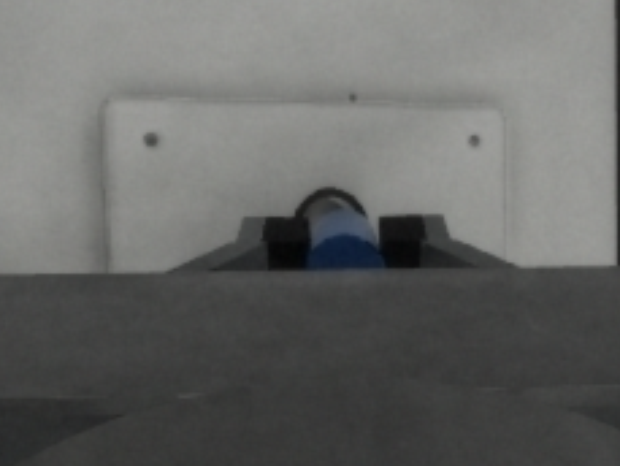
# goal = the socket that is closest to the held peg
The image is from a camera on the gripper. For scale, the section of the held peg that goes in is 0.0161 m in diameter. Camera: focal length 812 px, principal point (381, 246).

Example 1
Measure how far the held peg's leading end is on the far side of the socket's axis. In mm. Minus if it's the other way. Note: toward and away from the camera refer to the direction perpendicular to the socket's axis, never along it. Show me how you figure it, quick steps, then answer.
Leading end at (343, 240), socket at (330, 229)
Gap along the axis ≈ 9.7 mm
Pushed straight in, it lands at (330, 238)
Its miss has a component of 0.9 px away from the camera
Scale that way ≈ 3.52 px/mm
Offset = 0.9 / 3.52 = 0.3 mm
Final answer: +0.3

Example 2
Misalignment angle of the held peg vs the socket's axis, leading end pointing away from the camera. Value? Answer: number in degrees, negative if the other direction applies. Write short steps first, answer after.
Leading end at (343, 240)
30 mm back along its center line: (344, 260)
If it were straight, that would be at (393, 246)
The difference has a component of 43.5 px towards the camera
At about 4.15 px/mm, that's 43.5 / 4.15 = 10.5 mm
Its back end leans asin(10.5 / 30) = 20° that way, so its leading end points away from the camera
Final answer: +20

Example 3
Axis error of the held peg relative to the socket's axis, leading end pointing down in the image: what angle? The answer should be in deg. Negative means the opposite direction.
-8

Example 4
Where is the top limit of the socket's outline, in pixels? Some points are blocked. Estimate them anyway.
(334, 196)

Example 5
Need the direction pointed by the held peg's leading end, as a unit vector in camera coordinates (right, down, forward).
[-0.05, -0.15, 0.99]

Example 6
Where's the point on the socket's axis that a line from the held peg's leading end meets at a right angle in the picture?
(344, 230)
